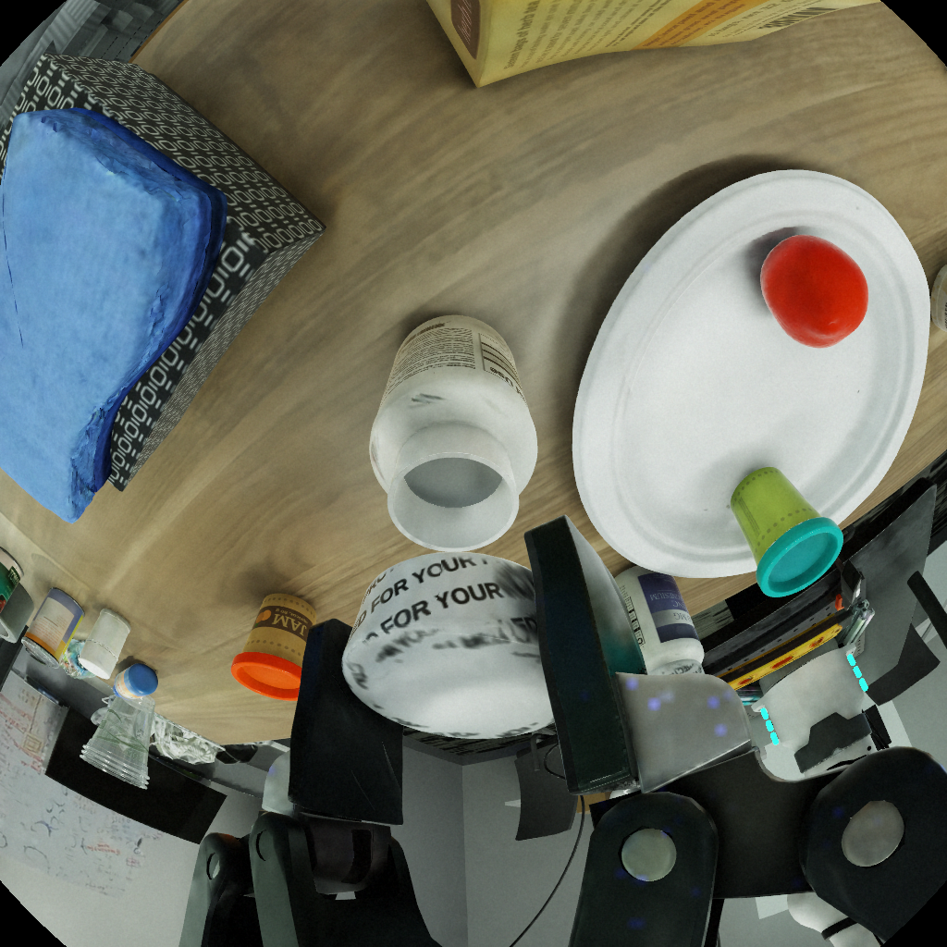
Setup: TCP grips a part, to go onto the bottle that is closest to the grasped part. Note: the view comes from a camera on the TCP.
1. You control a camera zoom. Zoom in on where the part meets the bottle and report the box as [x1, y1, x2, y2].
[310, 330, 740, 760]
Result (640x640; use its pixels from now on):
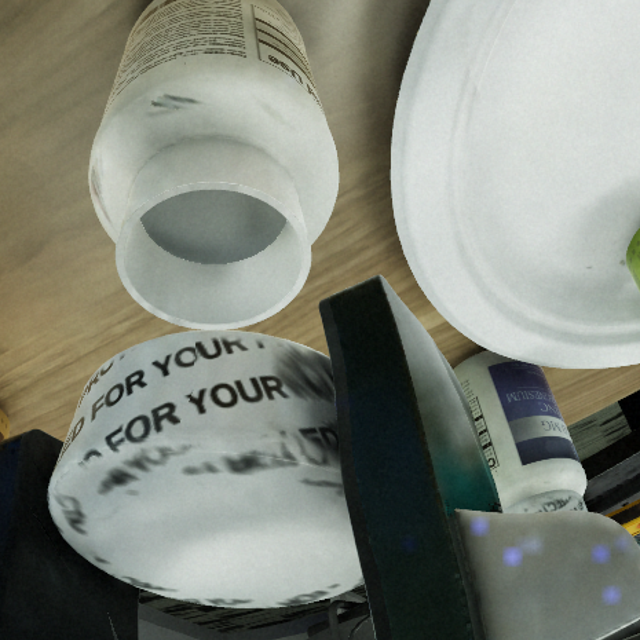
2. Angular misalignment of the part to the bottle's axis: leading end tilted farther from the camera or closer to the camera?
Farther
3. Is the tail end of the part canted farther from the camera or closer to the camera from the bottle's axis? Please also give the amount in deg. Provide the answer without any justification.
Closer, 5°
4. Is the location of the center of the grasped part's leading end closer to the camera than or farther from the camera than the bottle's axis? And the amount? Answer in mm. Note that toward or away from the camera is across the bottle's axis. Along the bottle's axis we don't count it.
Farther, 1.9 mm
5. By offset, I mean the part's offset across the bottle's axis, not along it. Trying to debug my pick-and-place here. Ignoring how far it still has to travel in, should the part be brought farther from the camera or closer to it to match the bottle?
Closer
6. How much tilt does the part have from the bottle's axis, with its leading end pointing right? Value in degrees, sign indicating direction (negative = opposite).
5
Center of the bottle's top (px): [213, 263]
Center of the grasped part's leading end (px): [234, 432]
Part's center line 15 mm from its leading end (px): [225, 534]
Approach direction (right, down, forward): [-0.03, -0.60, 0.80]
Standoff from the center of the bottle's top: 29.9 mm
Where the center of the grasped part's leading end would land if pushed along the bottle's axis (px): [230, 272]
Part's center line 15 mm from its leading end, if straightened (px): [238, 540]
